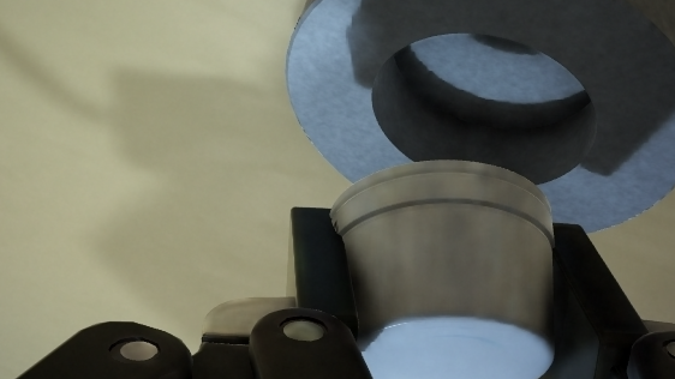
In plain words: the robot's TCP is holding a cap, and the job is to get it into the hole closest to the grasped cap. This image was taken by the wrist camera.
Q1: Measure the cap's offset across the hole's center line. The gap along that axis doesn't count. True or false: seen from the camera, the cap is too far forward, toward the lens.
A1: False

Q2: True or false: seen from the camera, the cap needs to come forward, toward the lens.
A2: True

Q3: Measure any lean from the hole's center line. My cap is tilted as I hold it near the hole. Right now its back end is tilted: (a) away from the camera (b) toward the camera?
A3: a

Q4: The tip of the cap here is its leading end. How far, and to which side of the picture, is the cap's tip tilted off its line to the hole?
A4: 15° to the left
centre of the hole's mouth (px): (480, 116)
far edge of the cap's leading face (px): (423, 270)
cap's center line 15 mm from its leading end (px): (443, 309)
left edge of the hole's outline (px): (372, 89)
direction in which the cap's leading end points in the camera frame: [0.04, -0.83, 0.56]
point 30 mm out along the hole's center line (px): (442, 266)
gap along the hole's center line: 2.14 cm
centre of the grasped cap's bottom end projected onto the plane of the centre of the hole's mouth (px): (466, 115)
